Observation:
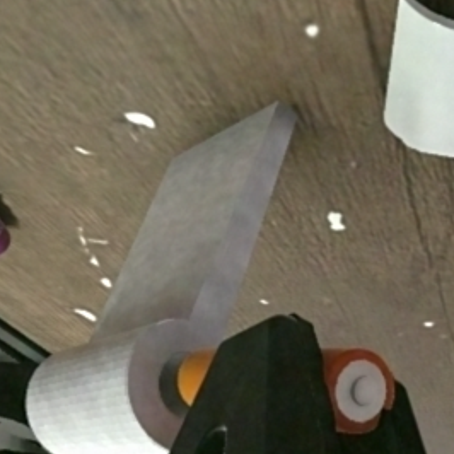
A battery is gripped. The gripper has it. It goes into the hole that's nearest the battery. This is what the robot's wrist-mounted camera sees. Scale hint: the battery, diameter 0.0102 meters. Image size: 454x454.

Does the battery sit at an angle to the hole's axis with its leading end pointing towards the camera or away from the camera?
Away

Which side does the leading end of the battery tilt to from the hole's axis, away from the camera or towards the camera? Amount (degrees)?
Away, 11°

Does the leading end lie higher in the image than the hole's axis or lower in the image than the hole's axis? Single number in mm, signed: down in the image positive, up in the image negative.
-0.5

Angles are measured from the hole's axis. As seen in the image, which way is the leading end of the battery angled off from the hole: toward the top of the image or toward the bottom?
top

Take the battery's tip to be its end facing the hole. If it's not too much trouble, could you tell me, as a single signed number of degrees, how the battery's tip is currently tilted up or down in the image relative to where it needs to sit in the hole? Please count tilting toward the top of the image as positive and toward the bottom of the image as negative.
+6°

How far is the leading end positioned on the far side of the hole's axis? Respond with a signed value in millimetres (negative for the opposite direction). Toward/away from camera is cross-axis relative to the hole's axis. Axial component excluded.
0.4
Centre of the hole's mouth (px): (186, 386)
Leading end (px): (205, 379)
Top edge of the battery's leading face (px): (201, 348)
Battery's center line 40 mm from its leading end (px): (345, 389)
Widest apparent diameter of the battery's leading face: 63 px
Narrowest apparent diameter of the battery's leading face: 57 px

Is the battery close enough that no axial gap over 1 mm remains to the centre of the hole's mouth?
No
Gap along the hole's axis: 5.1 mm
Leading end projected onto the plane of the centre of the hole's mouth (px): (187, 382)
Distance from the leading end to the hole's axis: 0.6 mm
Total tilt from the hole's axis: 13°
